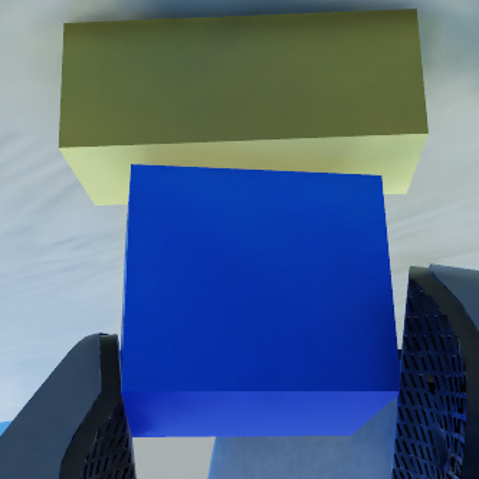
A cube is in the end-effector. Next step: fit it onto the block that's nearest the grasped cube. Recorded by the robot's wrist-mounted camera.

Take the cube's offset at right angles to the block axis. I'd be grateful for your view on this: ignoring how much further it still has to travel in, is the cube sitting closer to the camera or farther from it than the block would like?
farther
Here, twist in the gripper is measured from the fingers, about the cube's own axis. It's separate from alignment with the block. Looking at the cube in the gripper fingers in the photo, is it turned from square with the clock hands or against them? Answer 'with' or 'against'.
with
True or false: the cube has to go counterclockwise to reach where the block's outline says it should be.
True.
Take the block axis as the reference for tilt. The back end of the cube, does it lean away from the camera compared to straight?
No
